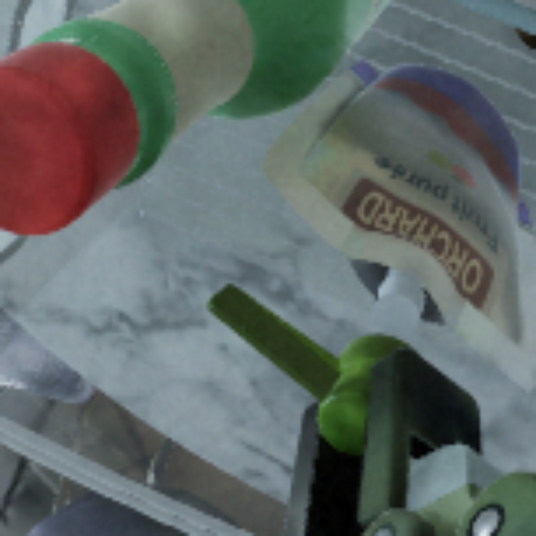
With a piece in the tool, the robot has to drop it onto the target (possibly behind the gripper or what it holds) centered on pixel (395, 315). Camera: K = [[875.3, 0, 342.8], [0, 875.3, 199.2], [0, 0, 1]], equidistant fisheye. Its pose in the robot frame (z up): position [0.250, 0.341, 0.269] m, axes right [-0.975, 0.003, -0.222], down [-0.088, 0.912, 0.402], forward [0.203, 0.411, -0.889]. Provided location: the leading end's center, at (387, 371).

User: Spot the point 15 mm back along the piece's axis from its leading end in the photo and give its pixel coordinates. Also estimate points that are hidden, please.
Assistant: (362, 410)
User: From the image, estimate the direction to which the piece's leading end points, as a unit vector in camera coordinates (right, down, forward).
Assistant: [0.33, -0.29, 0.90]
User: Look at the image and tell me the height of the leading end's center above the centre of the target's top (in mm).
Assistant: 14
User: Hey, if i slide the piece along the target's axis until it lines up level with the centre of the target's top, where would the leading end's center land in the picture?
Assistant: (399, 331)
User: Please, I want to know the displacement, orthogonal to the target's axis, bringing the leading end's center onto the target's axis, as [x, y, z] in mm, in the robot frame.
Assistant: [1.0, -3.8, 0.0]
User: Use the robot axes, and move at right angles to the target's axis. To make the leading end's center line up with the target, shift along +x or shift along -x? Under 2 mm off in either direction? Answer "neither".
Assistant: neither
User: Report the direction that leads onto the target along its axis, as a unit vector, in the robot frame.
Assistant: [0.00, 0.00, -1.00]
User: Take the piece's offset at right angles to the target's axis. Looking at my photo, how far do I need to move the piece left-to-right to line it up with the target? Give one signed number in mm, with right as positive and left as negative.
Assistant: -2 mm
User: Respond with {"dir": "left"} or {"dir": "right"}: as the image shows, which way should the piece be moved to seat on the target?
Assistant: {"dir": "left"}
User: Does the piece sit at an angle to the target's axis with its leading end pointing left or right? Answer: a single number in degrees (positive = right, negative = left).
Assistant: 7.9
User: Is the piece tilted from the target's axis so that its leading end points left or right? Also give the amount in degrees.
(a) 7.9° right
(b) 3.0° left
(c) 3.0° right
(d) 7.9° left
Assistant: a
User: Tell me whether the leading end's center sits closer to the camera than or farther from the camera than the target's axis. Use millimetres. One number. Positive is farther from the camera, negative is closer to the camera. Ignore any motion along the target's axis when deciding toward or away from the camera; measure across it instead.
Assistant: 3
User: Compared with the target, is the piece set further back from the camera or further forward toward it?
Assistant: Further back
